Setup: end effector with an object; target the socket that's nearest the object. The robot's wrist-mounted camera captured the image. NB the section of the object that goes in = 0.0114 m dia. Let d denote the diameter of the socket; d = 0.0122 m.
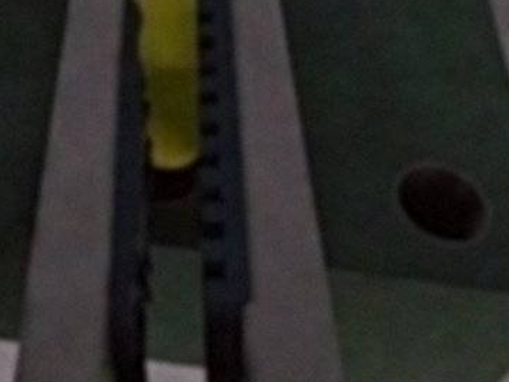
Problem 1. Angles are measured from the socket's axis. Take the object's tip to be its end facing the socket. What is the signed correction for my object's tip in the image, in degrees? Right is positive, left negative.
-7°
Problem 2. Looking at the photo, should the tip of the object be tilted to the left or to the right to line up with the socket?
To the left.
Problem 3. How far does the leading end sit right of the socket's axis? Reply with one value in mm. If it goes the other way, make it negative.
0.6
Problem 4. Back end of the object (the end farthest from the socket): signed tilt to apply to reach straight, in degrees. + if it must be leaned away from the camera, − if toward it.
4°
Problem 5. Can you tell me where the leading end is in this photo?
(168, 146)
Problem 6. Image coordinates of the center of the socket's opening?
(159, 163)
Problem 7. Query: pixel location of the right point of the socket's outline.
(202, 175)
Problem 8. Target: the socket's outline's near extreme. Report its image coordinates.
(149, 199)
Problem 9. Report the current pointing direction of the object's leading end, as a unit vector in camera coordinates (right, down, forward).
[0.04, 0.65, 0.75]
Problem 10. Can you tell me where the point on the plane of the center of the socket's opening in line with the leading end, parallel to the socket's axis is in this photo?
(163, 163)
